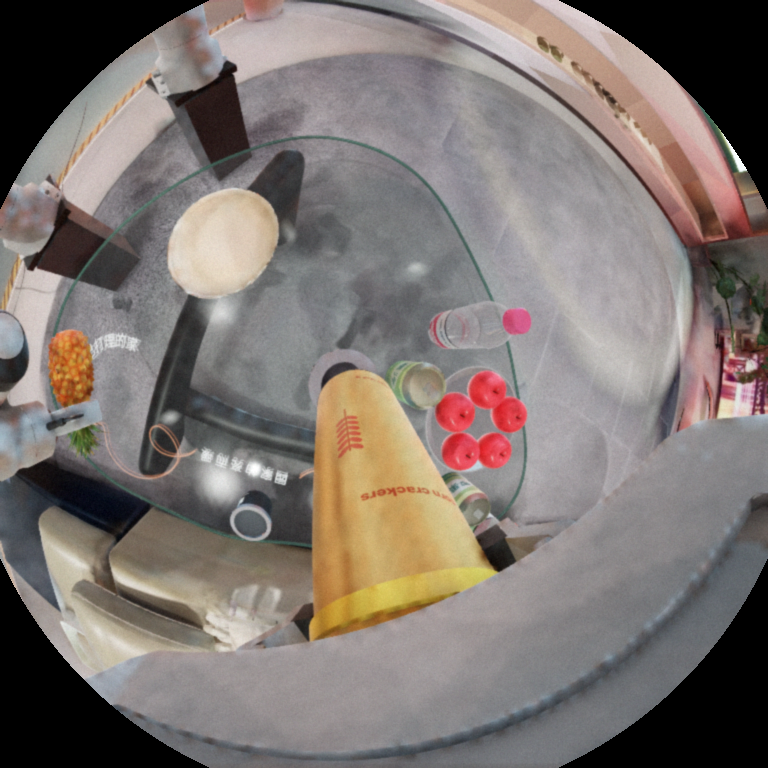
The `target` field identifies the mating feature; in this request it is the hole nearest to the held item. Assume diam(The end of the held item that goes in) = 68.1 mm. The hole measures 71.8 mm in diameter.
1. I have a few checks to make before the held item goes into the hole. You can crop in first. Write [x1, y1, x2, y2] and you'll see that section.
[180, 250, 590, 660]
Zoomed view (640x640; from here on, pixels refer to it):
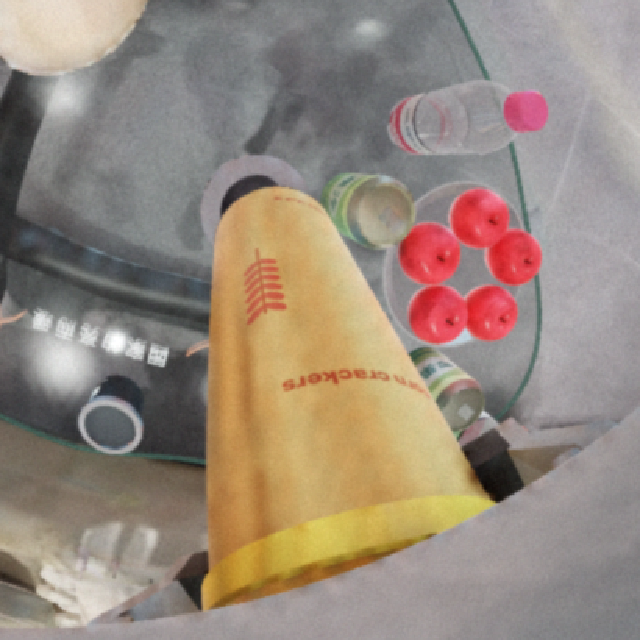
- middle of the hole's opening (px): (257, 212)
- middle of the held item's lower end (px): (275, 243)
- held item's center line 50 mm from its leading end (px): (285, 286)
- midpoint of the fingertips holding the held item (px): (351, 523)
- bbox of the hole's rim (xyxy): [220, 175, 293, 248]
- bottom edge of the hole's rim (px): (258, 248)
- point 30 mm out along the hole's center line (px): (261, 216)
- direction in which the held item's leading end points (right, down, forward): [-0.18, -0.34, 0.92]
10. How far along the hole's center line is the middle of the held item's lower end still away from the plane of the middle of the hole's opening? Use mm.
Hard to tell when looking along the axis: roughly 177 to 222 mm. A look from the side would help.
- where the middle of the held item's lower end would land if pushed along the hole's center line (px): (246, 208)
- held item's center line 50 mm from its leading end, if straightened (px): (291, 262)
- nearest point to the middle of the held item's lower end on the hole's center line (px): (294, 249)
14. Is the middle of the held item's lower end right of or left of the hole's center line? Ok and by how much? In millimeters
left, 11.2 mm
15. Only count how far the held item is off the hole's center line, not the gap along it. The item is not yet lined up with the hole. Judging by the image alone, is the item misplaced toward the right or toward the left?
Toward the left
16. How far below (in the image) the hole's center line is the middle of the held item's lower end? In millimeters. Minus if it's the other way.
-3.9
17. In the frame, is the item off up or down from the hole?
up
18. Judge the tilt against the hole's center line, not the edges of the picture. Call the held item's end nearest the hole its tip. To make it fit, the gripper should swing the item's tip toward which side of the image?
Left
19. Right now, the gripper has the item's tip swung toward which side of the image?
Right
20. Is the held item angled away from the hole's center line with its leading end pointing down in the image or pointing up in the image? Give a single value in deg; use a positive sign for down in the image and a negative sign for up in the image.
-13
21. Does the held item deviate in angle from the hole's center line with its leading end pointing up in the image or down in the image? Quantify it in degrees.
up, 13°
